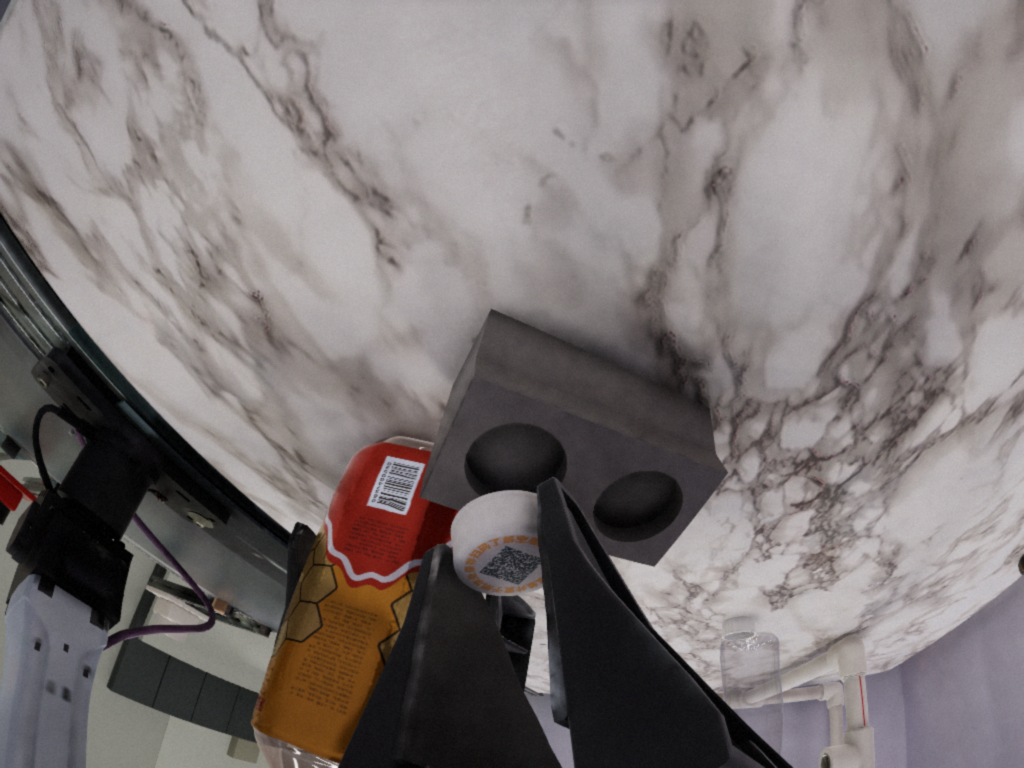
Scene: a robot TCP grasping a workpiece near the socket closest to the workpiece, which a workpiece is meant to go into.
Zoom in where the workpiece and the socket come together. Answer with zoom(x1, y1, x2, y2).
zoom(390, 350, 650, 610)
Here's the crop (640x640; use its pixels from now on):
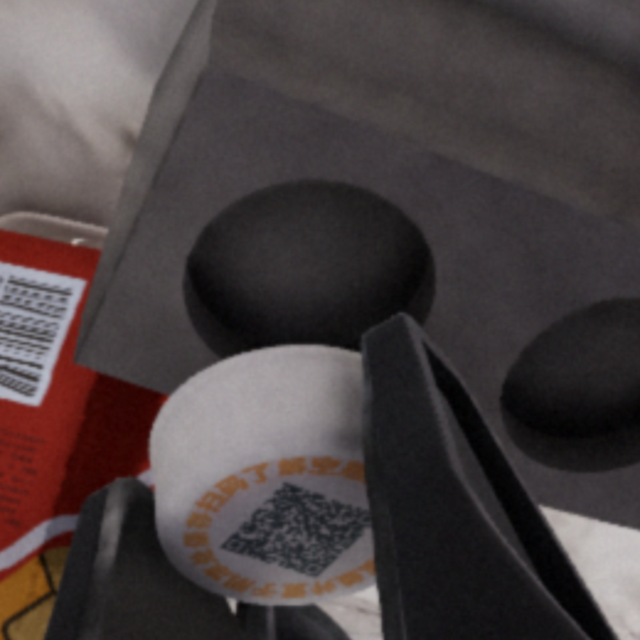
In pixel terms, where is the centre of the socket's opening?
x=309, y=289
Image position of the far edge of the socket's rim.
x=314, y=386
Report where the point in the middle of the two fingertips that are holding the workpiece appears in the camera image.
x=313, y=490
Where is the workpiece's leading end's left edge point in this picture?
x=150, y=454
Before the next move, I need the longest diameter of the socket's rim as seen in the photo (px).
253 px
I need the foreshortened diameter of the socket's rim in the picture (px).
205 px
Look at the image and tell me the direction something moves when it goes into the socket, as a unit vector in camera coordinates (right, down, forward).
[-0.03, -0.43, 0.90]
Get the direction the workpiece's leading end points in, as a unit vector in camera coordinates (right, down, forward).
[-0.10, -0.51, 0.85]
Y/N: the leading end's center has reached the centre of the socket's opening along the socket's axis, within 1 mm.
no
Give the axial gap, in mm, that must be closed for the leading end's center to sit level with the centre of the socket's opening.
23.0 mm
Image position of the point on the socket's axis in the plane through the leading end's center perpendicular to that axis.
x=318, y=411
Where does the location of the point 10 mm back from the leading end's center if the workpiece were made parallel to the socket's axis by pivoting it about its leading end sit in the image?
x=291, y=507
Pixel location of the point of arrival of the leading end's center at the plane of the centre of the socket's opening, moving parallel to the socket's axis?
x=285, y=319
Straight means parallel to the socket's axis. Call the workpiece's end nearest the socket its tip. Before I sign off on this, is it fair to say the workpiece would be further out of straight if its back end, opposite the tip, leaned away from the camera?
Yes
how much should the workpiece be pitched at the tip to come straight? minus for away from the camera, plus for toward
-6°
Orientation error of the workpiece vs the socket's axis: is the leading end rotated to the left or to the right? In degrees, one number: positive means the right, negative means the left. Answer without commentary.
-4
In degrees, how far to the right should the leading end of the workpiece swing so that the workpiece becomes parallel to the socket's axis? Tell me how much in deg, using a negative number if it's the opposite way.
4
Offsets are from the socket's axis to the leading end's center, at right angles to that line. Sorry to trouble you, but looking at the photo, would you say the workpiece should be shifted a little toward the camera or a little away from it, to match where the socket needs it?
toward
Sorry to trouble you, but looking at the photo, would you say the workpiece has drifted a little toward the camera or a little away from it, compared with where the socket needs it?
away
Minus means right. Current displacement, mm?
3.3 mm
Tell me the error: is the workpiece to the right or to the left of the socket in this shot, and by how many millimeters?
To the left, 3.3 millimeters
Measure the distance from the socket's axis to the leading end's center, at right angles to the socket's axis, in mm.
5.5 mm
